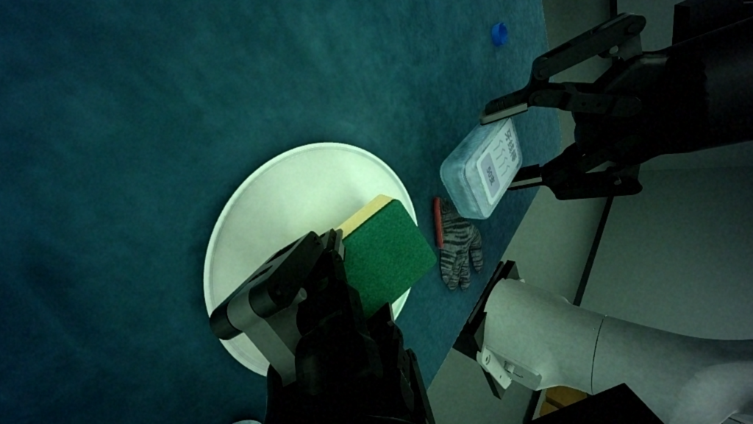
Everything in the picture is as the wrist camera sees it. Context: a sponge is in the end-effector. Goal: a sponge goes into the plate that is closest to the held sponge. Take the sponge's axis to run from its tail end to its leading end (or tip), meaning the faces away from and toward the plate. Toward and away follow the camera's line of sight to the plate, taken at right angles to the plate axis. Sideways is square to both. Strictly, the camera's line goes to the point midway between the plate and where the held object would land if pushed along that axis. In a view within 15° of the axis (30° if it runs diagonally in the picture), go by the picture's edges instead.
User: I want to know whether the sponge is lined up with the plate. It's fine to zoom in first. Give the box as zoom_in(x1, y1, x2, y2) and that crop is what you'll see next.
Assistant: zoom_in(50, 4, 470, 424)
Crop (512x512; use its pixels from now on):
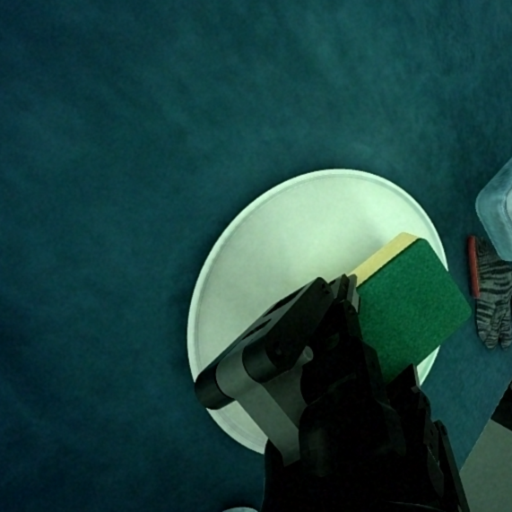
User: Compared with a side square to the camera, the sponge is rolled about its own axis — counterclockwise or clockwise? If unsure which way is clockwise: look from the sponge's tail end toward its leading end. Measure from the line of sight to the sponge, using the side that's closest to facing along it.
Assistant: Clockwise
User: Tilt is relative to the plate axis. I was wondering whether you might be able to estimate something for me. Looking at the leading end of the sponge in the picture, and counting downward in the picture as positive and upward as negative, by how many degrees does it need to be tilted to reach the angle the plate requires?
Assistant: +12.1°
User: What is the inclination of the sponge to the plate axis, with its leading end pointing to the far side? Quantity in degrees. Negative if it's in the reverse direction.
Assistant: 12.7
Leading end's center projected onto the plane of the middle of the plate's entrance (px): x=355, y=309
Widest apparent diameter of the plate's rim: 291 px
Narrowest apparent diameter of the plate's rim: 239 px
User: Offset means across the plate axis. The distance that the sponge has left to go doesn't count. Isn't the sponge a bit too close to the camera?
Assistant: Yes
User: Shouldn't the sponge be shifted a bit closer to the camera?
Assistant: No
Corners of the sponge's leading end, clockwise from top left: x=270, y=334, x=404, y=228, x=449, y=299, x=335, y=400
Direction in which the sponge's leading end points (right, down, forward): [-0.38, -0.17, 0.91]
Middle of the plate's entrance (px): x=356, y=312
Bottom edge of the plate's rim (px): x=297, y=455
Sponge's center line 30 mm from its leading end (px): x=385, y=332
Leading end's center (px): x=369, y=314
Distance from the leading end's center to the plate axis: 2.6 mm
